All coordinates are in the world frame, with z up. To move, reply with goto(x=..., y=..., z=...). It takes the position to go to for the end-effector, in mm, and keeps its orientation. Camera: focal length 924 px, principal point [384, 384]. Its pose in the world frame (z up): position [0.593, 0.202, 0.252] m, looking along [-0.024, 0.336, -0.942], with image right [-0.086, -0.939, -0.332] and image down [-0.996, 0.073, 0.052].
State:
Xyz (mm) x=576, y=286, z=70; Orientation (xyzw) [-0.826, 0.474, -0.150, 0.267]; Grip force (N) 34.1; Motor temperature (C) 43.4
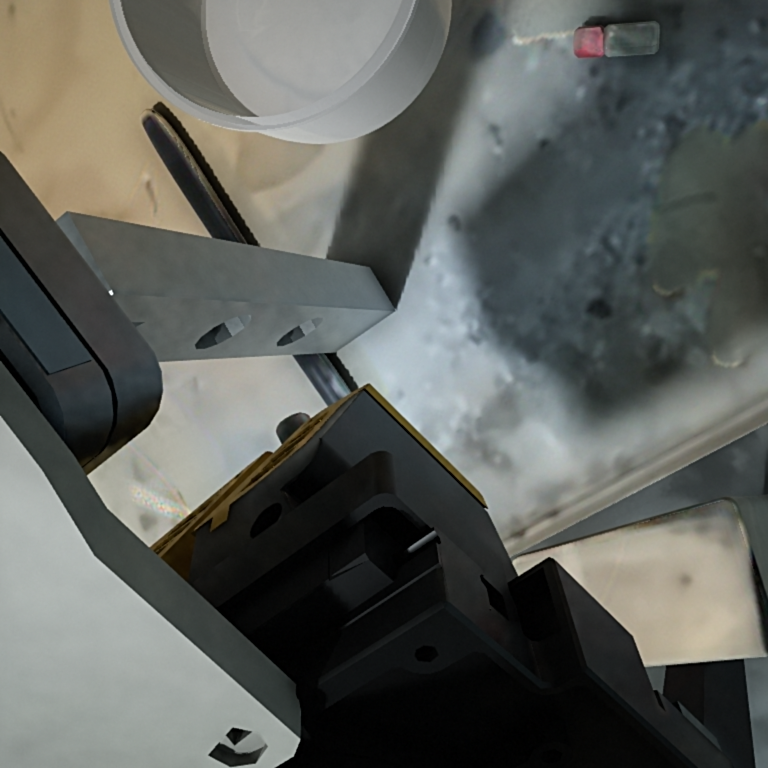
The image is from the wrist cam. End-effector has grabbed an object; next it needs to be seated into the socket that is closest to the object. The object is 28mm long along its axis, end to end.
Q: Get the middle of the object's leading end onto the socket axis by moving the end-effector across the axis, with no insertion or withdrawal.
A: goto(x=575, y=289, z=71)
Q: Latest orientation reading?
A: [-0.826, 0.474, -0.150, 0.267]
